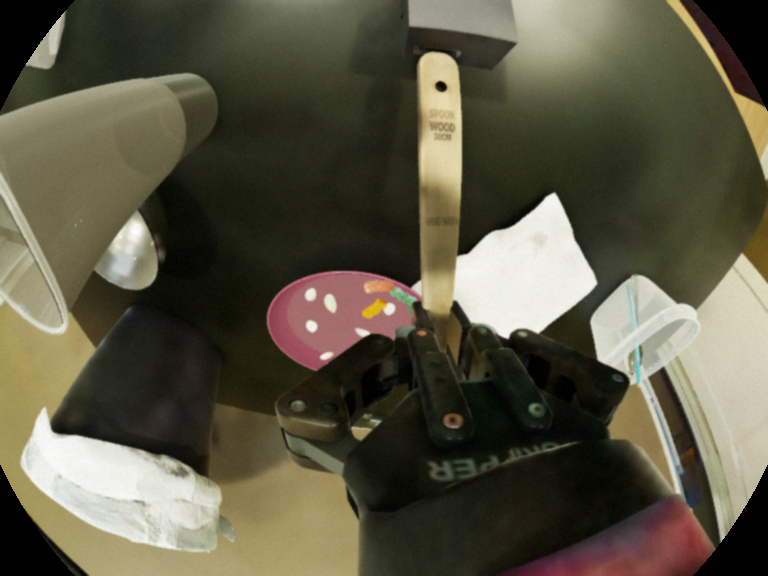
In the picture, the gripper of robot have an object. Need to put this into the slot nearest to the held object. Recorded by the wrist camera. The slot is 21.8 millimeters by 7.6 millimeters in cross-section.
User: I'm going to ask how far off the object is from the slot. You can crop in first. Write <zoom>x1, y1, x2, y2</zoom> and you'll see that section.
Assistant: <zoom>340, 20, 550, 230</zoom>
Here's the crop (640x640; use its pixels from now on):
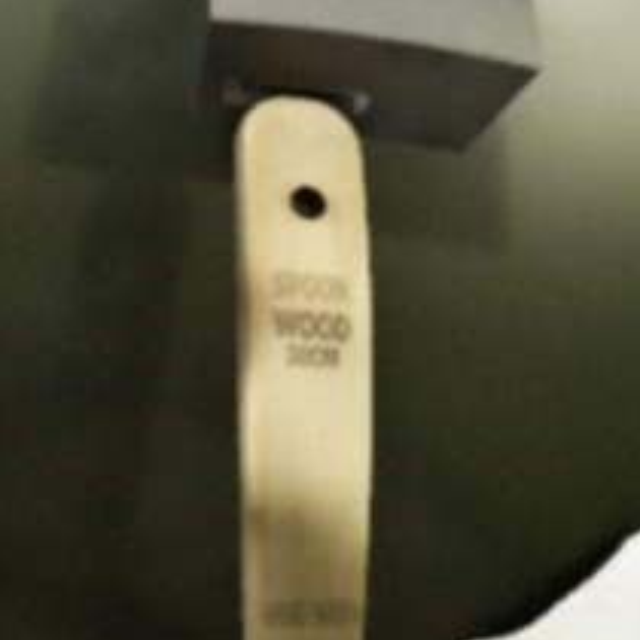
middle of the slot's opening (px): (296, 98)
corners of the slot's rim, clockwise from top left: (233, 82), (365, 95), (354, 115), (228, 103)
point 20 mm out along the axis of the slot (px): (299, 197)
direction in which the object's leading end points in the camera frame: [-0.02, -0.94, -0.34]
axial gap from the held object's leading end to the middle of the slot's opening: 1.2 mm
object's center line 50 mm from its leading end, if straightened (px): (301, 373)
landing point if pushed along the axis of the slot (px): (294, 97)

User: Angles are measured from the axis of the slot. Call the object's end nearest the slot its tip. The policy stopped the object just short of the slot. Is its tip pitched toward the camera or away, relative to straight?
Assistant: Its tip is pitched toward the camera.

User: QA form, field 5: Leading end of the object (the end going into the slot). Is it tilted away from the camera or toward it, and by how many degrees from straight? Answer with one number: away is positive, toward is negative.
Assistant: -4°

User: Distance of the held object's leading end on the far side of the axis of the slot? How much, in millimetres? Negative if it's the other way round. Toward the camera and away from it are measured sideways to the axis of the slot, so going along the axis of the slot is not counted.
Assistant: -0.1
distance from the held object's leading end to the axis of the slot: 0.2 mm
